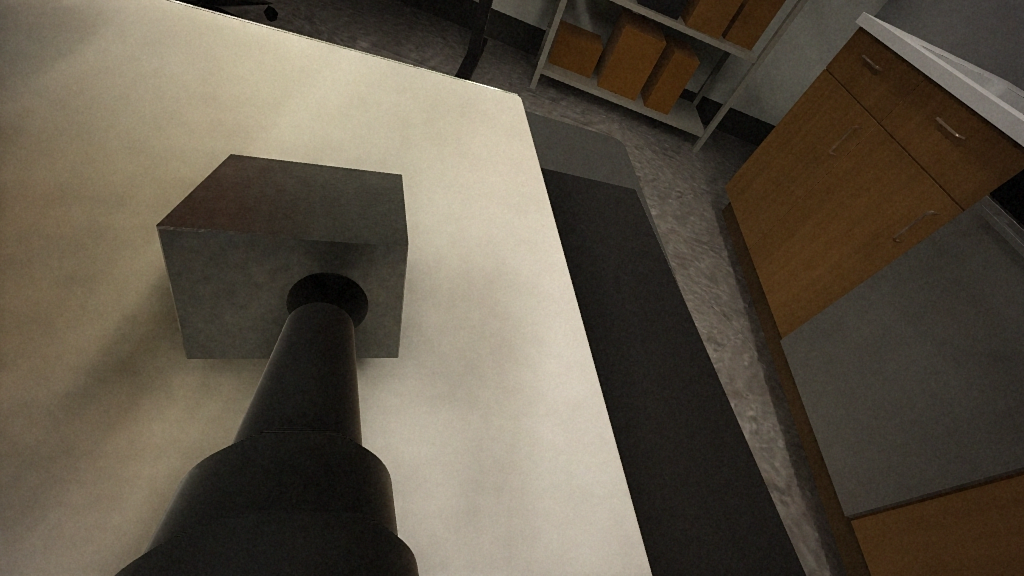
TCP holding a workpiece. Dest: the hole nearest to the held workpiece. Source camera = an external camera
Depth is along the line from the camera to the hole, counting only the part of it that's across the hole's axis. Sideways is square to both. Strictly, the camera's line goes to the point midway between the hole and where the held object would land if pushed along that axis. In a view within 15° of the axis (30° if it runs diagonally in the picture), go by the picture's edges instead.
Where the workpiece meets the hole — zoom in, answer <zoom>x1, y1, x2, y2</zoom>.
<zoom>140, 170, 510, 540</zoom>
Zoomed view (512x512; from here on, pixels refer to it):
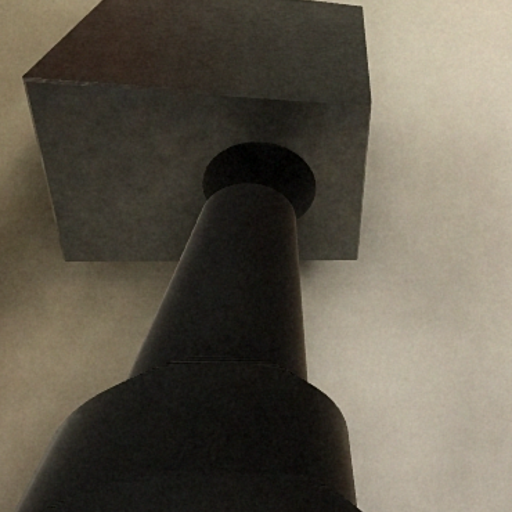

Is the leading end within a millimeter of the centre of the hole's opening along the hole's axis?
no
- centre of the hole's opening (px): (260,187)
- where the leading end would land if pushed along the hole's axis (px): (258,175)
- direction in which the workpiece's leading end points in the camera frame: [-0.26, -0.53, 0.81]
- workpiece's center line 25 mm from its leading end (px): (218,404)

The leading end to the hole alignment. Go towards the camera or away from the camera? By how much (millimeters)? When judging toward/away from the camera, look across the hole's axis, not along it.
away, 2 mm

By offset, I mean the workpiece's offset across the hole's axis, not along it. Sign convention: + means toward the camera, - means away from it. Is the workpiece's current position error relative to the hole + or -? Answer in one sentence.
The error is +.
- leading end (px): (249,219)
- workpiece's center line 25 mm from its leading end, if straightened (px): (211,406)
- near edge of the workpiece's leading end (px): (256,182)
